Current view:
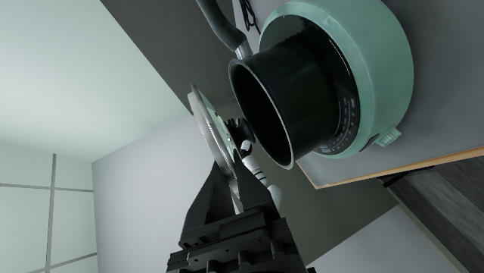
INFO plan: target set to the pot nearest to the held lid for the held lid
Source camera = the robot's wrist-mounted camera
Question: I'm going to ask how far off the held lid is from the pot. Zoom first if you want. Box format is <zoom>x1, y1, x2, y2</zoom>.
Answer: <zoom>150, 10, 360, 220</zoom>
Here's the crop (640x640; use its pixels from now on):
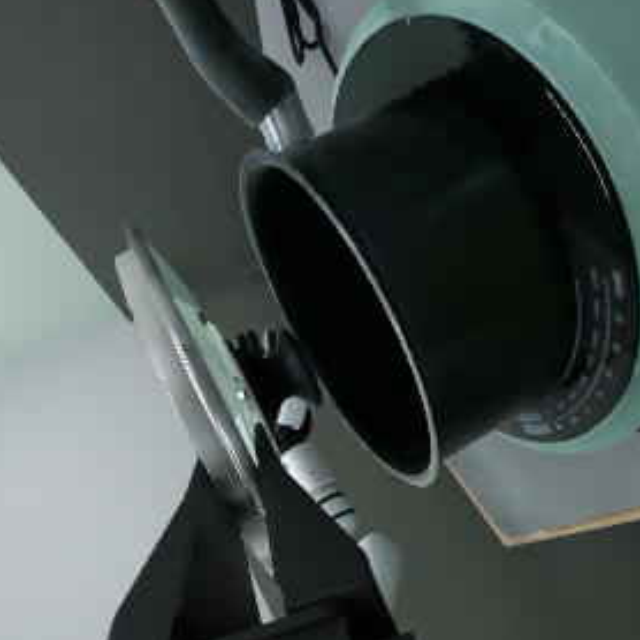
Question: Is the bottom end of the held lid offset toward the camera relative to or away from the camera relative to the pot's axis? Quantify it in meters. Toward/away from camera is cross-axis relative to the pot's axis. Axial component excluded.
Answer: Unclear from this view: somewhere between 0.008 m toward and 0.013 m away. A closer look or another angle would help.
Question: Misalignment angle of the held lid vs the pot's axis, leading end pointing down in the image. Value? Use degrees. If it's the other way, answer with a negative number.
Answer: 2
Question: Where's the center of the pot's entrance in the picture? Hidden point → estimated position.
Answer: (327, 332)
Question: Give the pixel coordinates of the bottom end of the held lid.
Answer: (306, 364)
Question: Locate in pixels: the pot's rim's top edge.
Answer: (249, 185)
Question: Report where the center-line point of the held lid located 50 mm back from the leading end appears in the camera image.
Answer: (222, 406)
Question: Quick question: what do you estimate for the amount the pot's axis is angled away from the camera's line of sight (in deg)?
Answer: 76 degrees
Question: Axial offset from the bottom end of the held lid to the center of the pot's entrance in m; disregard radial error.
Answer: 0.019 m
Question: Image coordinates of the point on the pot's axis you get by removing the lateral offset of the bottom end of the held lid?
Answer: (297, 348)
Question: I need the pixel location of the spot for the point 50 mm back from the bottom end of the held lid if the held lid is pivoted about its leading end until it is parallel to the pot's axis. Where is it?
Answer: (224, 409)
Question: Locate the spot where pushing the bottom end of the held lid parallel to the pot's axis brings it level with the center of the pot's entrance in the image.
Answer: (336, 348)
